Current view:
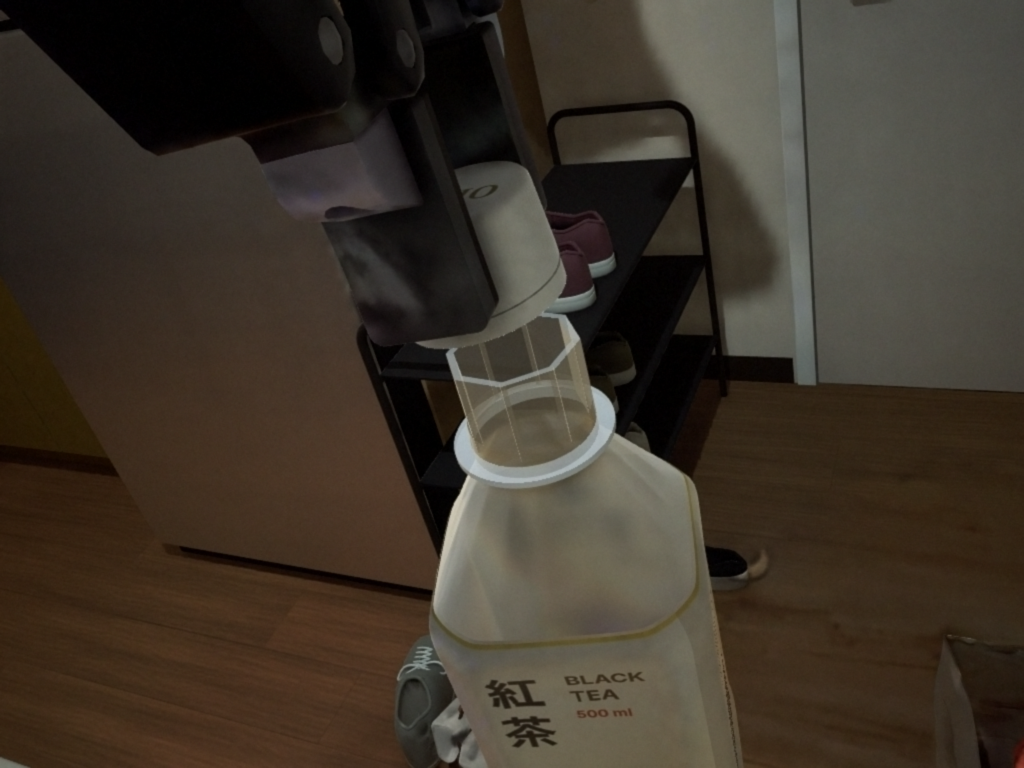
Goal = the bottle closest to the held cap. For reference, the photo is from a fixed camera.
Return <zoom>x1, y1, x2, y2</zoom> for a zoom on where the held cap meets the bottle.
<zoom>340, 90, 670, 420</zoom>
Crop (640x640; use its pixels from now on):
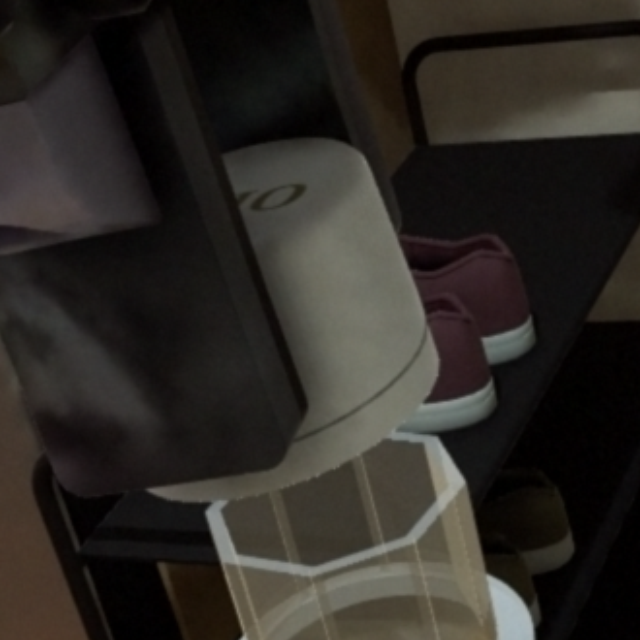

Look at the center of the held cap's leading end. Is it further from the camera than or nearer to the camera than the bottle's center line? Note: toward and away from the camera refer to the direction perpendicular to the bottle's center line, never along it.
Further

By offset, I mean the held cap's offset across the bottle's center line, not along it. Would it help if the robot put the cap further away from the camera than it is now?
No

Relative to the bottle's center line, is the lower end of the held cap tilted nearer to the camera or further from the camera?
Nearer

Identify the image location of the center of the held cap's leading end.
(283, 410)

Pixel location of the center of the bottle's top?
(332, 496)

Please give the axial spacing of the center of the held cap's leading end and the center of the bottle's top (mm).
9.0

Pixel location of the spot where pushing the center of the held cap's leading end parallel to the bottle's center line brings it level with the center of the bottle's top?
(305, 489)
